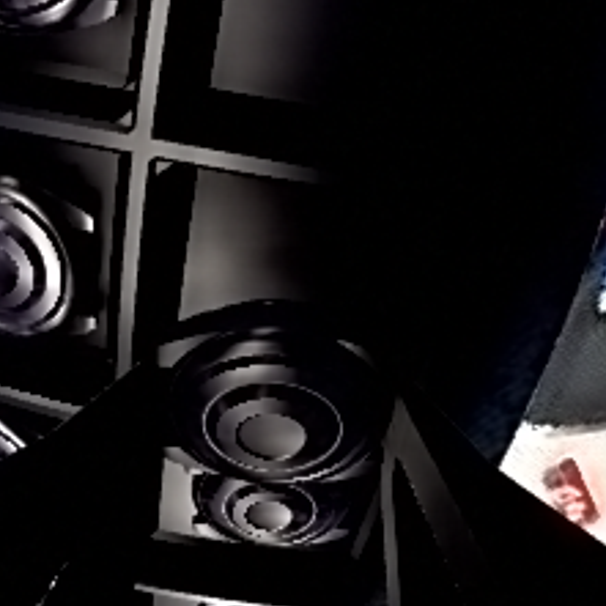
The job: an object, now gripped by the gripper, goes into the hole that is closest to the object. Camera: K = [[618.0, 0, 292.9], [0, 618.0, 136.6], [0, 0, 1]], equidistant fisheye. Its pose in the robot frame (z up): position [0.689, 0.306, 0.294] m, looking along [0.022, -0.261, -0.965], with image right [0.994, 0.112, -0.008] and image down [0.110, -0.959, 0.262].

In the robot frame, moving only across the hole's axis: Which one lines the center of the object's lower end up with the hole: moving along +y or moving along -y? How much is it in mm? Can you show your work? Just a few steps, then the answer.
Move right ≈ 7.2 mm, along [0.99, 0.11, 0.00]
Move farther from the camera ≈ -3.2 mm, along [0.11, -0.99, 0.00]
y: 7.2 × 0.11 + -3.2 × -0.99 = 4.0 mm
=> +y, 4.0 mm
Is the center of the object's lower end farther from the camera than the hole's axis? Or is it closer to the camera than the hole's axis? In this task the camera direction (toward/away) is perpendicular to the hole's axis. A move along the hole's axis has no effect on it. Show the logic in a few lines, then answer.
Leading end at (276, 384), hole at (316, 340)
Gap along the axis ≈ 9.4 mm
Pushed straight in, it lands at (277, 354)
Its miss has a component of 13.6 px farther from the camera
Scale that way ≈ 4.32 px/mm
Offset = 13.6 / 4.32 = 3.1 mm
=> farther
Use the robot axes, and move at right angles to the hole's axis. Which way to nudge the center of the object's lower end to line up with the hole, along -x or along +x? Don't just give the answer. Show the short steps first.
Move right ≈ 7.2 mm, along [0.99, 0.11, 0.00]
Move farther from the camera ≈ -3.2 mm, along [0.11, -0.99, 0.00]
x: 7.2 × 0.99 + -3.2 × 0.11 = 6.8 mm
=> +x
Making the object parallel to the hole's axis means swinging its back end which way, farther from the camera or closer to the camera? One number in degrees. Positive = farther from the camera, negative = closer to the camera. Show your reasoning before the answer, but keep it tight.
If it were straight, the object would be seen about 38° from end-on
It's seen about 44° from end-on
Its back end leans 44 - 38 = 6° farther from the camera, so its leading end points closer to the camera
=> -6
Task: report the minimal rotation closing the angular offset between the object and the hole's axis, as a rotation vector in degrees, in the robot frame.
[-6, 0, 0]
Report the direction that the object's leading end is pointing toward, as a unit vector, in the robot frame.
[0.01, 0.11, -0.99]
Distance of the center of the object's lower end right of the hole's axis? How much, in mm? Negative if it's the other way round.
-7.2
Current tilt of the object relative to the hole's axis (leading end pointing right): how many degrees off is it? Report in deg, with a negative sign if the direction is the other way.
1
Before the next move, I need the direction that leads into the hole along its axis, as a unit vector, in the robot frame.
[0.00, 0.00, -1.00]
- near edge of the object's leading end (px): (273, 294)
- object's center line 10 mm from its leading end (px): (273, 425)
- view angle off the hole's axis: 34 deg
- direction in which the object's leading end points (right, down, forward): [0.03, -0.36, 0.93]
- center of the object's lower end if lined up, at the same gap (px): (317, 370)
